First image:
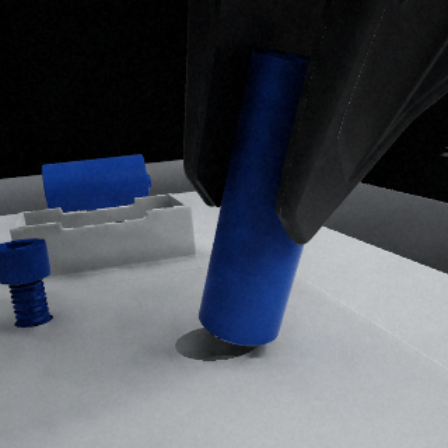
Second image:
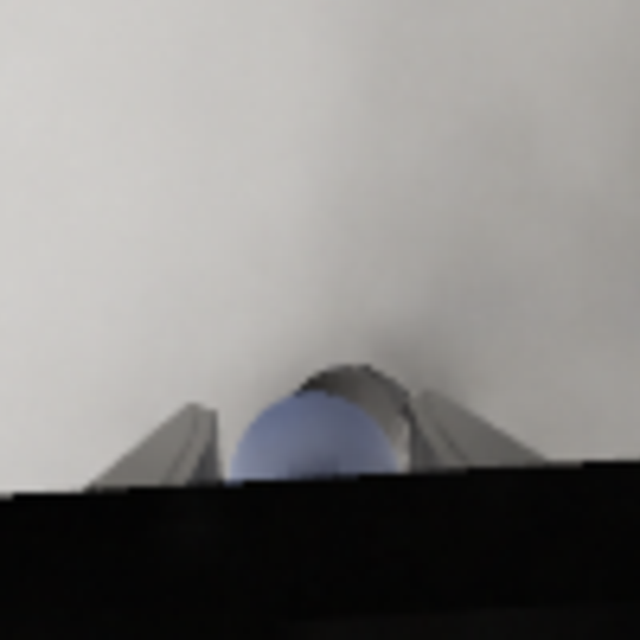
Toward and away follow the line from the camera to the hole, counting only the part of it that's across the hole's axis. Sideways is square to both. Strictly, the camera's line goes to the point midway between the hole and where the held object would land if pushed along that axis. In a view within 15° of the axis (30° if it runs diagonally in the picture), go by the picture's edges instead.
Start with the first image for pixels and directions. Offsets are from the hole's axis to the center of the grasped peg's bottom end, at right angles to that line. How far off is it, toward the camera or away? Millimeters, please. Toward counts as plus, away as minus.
+2.8 mm
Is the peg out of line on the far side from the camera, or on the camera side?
On the camera side, 2.8 mm.
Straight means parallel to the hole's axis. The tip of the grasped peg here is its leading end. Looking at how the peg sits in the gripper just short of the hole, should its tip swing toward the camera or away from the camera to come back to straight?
Its tip should swing 10° toward the camera.
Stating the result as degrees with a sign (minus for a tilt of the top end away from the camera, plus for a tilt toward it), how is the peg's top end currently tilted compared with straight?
+10°
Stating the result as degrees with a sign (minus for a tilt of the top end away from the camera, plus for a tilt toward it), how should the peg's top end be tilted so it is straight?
-10°
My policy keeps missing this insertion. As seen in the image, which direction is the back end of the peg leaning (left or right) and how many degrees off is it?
Right, 16 degrees
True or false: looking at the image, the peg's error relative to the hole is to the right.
True
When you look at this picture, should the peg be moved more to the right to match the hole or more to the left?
left
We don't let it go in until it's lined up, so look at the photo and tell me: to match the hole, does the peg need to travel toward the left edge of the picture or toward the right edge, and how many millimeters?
Toward the left edge, 4.5 mm
